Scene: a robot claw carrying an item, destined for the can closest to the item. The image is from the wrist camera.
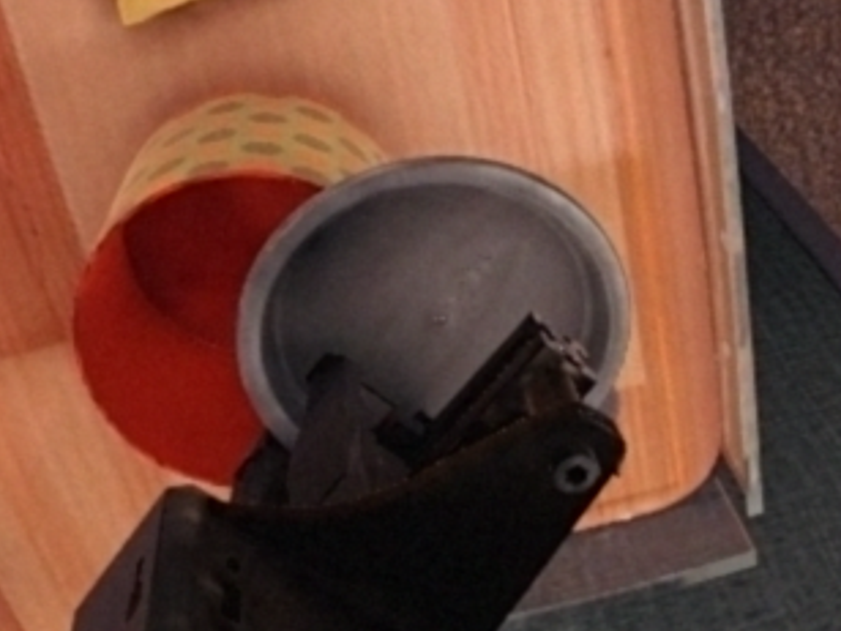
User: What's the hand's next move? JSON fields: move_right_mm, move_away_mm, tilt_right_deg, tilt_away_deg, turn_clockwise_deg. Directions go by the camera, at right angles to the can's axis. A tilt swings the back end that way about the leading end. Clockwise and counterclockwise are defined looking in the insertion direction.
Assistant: {"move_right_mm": -32.2, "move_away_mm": 5.5, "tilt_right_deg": -1, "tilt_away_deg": -5, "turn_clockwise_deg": 0}

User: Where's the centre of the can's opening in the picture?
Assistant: [248, 341]

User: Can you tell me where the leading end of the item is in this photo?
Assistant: [433, 322]

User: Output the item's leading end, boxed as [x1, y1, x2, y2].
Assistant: [270, 173, 593, 450]

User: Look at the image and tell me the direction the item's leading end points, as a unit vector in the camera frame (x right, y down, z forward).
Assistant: [-0.21, -0.59, 0.78]

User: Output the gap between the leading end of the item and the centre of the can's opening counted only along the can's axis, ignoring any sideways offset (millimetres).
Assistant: 6.4

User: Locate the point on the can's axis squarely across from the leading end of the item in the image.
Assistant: [246, 359]

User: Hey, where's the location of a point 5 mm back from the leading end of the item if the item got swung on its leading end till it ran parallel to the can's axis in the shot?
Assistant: [436, 336]

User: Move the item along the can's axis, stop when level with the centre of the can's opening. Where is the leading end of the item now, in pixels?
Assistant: [430, 305]
